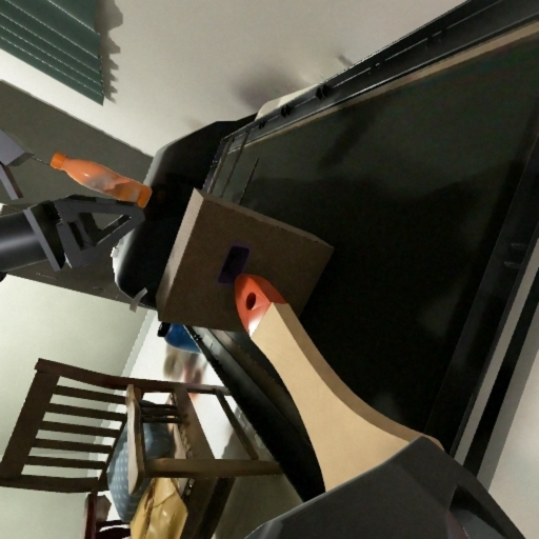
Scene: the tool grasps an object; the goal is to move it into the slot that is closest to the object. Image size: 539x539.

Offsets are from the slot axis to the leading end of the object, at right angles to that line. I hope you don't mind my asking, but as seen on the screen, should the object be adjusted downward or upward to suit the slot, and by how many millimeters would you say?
Upward, 2 mm
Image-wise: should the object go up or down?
Up
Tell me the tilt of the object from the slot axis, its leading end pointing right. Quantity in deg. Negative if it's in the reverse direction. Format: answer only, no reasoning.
-2.9
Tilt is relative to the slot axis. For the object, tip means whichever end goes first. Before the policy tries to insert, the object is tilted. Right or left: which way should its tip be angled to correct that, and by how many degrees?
Right, 2.9 degrees
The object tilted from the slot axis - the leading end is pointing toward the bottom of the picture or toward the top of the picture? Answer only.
up
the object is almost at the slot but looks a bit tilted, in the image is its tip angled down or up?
its tip is angled up.
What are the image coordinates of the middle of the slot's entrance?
[233, 265]
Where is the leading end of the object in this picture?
[241, 277]
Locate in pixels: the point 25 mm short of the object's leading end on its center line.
[260, 306]
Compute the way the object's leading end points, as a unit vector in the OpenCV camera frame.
[-0.42, -0.54, 0.73]
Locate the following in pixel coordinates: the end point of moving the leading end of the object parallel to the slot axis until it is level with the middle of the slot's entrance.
[235, 269]
